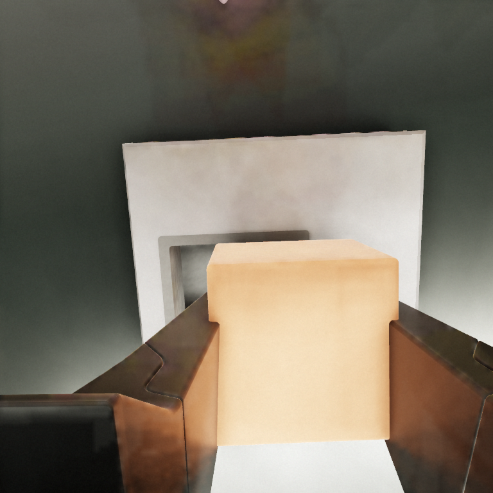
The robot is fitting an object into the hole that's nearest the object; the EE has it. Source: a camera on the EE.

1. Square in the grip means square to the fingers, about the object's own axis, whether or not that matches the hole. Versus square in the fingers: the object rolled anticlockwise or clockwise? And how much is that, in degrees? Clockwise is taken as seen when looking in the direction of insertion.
2° anticlockwise

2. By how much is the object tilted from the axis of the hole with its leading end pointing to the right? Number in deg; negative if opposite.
-1

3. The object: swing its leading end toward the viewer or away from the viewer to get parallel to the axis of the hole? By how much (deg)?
6° toward

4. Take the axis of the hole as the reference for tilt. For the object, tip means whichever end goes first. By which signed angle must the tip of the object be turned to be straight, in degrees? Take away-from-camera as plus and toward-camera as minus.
-6°

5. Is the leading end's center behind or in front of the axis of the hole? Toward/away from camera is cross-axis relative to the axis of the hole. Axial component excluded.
in front

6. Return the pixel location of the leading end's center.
(286, 308)

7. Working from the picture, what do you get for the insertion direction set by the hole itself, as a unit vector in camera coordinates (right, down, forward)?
[0.00, -0.23, 0.97]

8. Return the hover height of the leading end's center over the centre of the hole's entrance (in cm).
1.2

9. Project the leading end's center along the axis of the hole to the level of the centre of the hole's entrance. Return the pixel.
(282, 293)

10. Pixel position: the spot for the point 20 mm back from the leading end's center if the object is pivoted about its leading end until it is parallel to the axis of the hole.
(294, 340)
